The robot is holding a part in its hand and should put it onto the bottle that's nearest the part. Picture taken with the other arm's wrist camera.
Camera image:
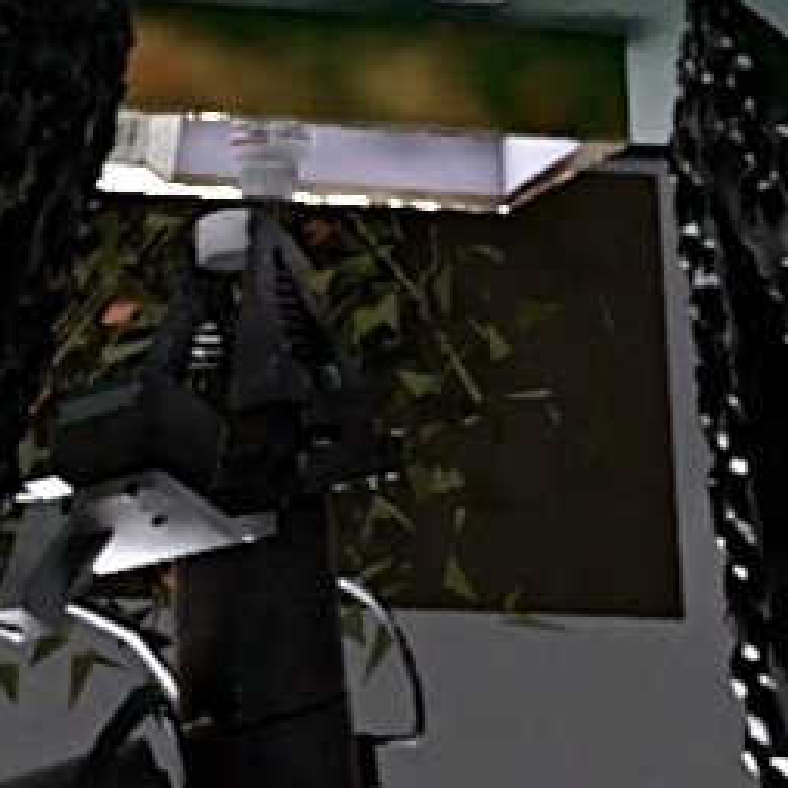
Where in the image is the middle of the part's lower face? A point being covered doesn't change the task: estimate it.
[234, 221]
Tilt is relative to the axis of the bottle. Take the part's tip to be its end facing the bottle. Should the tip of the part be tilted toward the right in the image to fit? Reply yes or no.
yes
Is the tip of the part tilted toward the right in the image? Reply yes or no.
no
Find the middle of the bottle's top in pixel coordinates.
[266, 199]
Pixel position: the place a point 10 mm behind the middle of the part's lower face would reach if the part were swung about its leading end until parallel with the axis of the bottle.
[230, 247]
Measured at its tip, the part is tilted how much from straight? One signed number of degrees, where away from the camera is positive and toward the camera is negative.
+13°
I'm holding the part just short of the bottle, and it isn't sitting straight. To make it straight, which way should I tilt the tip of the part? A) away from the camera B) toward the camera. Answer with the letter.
B
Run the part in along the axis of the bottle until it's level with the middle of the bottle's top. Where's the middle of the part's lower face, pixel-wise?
[236, 199]
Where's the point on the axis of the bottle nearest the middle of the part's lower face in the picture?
[264, 221]
